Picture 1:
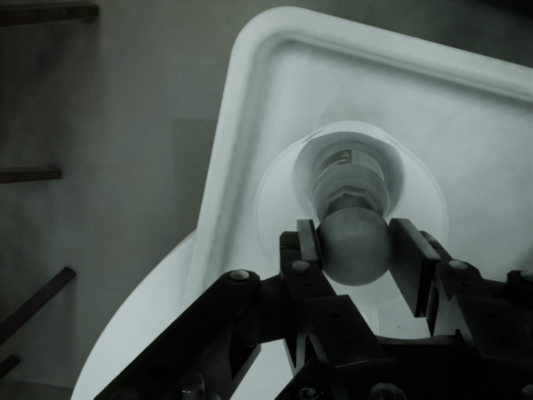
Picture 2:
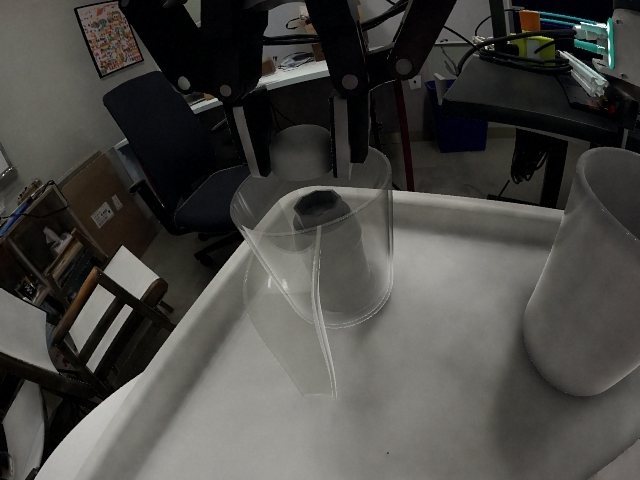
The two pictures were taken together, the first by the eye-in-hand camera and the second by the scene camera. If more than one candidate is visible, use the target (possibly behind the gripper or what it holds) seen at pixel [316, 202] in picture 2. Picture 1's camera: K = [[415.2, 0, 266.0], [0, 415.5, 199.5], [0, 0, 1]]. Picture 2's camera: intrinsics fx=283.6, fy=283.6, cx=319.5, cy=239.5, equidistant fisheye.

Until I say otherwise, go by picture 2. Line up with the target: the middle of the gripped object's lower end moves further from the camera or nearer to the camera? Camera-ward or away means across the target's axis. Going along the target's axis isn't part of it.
Further
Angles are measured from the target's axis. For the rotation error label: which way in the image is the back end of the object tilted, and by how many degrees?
Right, 7°
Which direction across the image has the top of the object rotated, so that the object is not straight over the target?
Right
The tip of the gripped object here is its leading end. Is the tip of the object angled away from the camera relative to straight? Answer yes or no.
yes
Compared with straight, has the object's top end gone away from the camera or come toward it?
Toward
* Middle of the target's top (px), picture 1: [349, 216]
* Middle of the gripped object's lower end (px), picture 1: [351, 242]
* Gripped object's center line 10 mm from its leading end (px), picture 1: [356, 256]
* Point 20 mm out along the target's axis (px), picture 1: [349, 233]
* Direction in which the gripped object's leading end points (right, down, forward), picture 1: [0.01, -0.42, 0.91]
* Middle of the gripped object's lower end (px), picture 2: [304, 159]
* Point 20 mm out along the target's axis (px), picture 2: [306, 168]
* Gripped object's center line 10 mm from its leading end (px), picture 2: [300, 141]
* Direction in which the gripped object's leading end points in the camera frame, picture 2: [0.10, 0.64, 0.77]
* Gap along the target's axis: 25.4 mm
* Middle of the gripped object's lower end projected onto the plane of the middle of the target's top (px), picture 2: [318, 204]
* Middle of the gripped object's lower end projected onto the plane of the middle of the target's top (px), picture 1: [351, 220]
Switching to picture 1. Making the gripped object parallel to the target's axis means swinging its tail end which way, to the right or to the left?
Left
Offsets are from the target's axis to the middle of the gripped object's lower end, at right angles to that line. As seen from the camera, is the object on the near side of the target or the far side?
far
